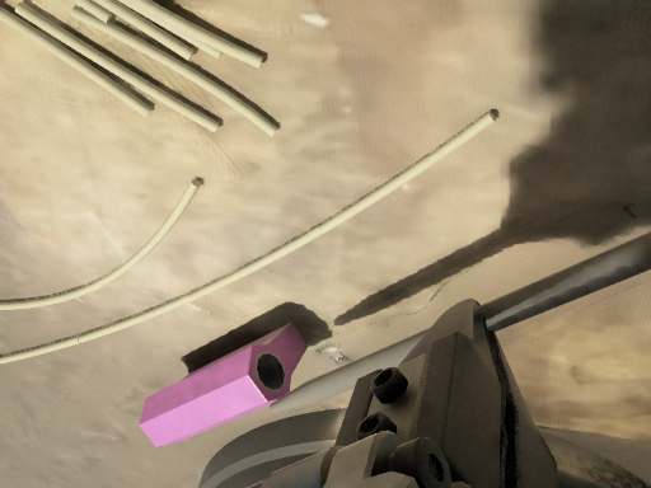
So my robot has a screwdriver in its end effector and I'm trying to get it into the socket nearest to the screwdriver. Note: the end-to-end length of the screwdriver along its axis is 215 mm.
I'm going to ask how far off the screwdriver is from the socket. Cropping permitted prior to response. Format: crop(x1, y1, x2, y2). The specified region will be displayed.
crop(200, 278, 410, 488)
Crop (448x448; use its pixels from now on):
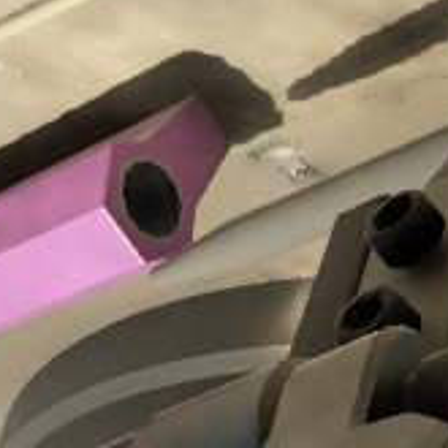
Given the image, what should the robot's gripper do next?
Tilt the screwdriver's rear end 2° to the far side, pivoting on its leading end. Move the screwdriver 9 mm toward the top of the picture and 5 mm to the far side. Then guide it straight in.
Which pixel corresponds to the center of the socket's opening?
(152, 198)
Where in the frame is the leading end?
(156, 277)
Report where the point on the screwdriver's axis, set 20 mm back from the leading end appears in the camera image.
(272, 229)
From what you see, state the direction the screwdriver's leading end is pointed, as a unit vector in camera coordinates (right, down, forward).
[-0.71, 0.43, 0.56]
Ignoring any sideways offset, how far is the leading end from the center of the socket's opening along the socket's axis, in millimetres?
1 mm
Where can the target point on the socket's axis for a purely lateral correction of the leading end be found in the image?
(157, 196)
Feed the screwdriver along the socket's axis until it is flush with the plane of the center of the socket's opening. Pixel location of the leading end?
(151, 279)
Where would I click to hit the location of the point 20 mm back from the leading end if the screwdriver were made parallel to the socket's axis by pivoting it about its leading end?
(276, 229)
